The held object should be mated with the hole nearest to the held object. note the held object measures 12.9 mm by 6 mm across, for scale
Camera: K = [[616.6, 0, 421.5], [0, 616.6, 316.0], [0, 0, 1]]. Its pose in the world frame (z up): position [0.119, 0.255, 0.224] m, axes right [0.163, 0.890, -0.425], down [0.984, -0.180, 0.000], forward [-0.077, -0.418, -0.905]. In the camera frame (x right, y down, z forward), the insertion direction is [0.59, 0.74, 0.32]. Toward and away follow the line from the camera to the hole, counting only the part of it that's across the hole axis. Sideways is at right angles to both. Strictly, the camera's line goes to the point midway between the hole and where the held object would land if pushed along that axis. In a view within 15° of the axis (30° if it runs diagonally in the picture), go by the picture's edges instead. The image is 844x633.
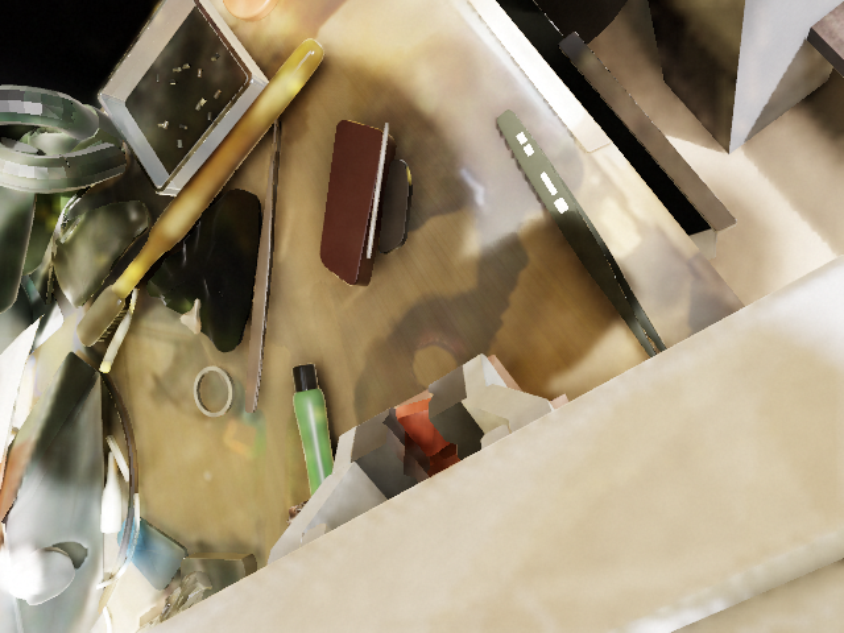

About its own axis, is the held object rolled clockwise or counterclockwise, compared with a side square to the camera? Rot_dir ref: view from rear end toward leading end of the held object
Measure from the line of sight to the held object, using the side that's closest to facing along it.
clockwise
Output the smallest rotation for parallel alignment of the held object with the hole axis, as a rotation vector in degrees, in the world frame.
[0, -2, 0]
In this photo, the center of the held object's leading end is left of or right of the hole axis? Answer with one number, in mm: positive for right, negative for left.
0.8
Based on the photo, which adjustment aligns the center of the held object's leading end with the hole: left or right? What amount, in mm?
left, 0.8 mm
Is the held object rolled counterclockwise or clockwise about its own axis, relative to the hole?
counterclockwise
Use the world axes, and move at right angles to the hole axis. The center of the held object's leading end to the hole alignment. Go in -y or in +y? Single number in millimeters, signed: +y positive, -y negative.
-2.6
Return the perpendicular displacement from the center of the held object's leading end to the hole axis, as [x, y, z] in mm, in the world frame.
[-0.5, -2.6, -2.0]
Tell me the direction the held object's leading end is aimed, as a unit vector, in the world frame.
[0.78, 0.26, -0.57]
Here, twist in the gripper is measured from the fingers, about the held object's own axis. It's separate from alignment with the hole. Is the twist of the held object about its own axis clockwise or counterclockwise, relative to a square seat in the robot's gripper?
counterclockwise
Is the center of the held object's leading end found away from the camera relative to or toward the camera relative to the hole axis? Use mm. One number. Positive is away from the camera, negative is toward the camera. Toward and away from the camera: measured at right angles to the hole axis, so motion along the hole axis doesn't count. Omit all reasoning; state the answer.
-3.3
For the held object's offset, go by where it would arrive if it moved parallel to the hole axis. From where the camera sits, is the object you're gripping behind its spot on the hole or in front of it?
In front
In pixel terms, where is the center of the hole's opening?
[447, 446]
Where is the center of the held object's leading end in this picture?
[447, 440]
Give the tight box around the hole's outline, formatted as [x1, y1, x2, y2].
[422, 426, 473, 467]
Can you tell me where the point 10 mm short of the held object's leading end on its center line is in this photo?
[422, 413]
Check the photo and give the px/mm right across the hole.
4.0
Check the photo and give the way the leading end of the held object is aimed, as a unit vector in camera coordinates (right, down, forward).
[0.60, 0.72, 0.35]
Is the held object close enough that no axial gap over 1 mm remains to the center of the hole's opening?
no
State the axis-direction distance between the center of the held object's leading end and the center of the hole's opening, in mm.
3.2 mm
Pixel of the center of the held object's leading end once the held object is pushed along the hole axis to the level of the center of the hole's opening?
[454, 449]
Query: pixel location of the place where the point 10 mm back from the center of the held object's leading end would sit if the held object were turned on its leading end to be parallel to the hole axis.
[423, 412]
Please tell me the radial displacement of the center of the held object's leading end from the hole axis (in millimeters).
3.4 mm
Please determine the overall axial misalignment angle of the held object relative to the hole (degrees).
2°
